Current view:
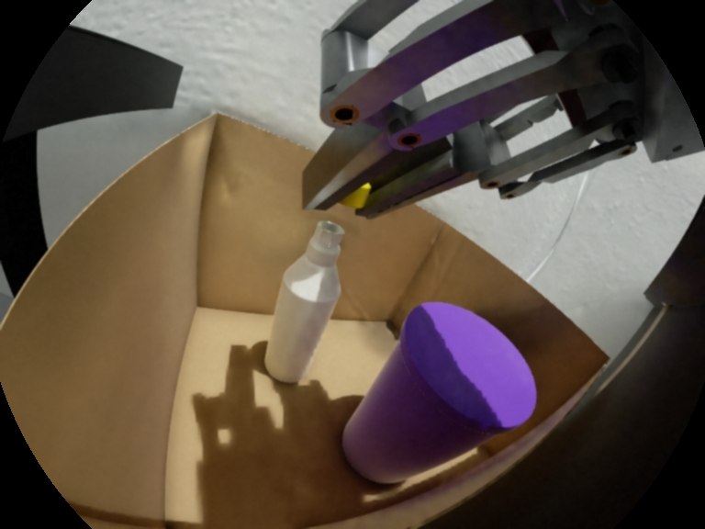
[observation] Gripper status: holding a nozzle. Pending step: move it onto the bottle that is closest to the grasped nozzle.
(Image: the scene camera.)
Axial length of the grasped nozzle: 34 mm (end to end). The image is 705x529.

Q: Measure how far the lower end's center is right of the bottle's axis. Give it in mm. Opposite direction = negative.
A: 1.7

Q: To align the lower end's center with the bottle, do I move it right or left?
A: Left

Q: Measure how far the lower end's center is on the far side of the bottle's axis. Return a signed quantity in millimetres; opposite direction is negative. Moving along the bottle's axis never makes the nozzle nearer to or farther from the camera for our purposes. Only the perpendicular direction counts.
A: -4.1

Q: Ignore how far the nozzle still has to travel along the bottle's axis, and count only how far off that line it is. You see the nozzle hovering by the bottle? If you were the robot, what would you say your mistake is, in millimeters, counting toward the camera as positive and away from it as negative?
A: +4.1 mm

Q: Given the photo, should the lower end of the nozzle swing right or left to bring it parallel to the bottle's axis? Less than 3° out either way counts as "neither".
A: neither

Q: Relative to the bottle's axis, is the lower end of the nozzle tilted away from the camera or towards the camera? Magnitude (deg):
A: 0°

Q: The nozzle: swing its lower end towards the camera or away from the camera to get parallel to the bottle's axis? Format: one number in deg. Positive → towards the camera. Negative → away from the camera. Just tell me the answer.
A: 0
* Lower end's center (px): (344, 200)
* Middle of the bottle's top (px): (331, 227)
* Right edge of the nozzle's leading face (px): (363, 207)
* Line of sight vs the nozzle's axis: 76°
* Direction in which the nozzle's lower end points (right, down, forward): [-0.35, 0.82, 0.46]
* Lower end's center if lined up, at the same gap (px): (341, 197)
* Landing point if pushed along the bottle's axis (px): (333, 231)
